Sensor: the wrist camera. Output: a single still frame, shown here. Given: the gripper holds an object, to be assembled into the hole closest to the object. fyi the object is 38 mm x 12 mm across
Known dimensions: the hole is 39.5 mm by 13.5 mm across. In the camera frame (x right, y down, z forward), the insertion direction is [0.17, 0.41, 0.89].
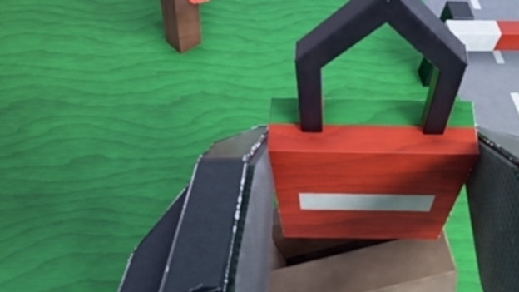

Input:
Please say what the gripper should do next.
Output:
Swing the object's tail end 10.0° to the left and 4.3° away from the viewer, pivoting on its leading end. Roll it 11.5° anticlockwise, as seen from its tail end. Shift the object 7.3 mm to the left and 3.4 mm away from the viewer. Then guide it straight in.
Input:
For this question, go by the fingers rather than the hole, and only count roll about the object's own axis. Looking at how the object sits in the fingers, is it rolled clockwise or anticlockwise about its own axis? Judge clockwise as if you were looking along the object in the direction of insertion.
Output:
Clockwise
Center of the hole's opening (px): x=336, y=231
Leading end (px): x=361, y=216
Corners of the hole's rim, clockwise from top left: x=263, y=227, x=401, y=192, x=414, y=235, x=269, y=271
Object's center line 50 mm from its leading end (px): x=377, y=79
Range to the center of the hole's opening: 13.9 cm
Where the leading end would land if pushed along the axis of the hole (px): x=365, y=232
